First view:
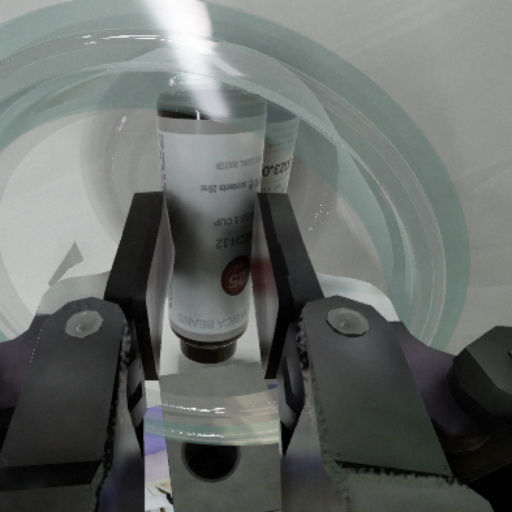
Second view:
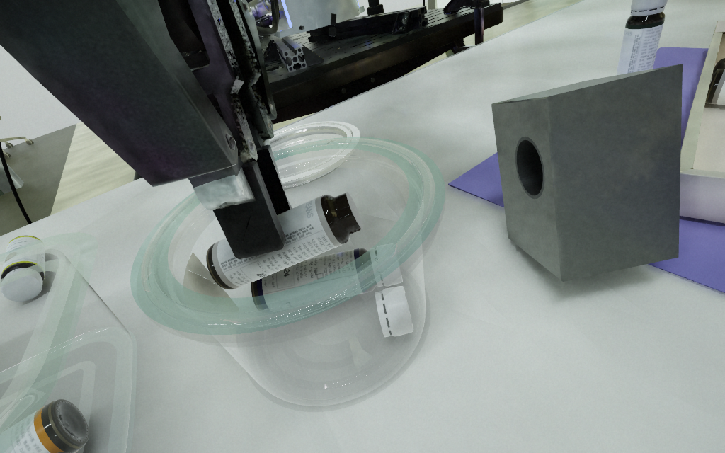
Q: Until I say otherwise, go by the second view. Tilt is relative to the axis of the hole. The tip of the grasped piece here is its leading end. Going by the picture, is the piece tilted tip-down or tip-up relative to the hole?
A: tip-up

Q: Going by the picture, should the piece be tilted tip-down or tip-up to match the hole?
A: tip-down

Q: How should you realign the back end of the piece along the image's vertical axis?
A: Tilt it up

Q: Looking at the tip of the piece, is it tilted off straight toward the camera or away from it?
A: Toward

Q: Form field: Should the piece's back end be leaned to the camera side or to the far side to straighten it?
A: The back end should be leaned 4° to the camera side.

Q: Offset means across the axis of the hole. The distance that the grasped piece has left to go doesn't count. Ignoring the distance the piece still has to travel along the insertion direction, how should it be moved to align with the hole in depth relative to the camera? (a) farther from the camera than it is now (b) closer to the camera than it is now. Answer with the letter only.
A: a

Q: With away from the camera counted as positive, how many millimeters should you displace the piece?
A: 2.0 mm

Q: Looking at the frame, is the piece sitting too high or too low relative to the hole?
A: Too low

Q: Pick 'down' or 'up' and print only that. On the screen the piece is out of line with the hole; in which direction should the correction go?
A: up

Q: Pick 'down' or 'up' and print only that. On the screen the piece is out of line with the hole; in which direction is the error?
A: down
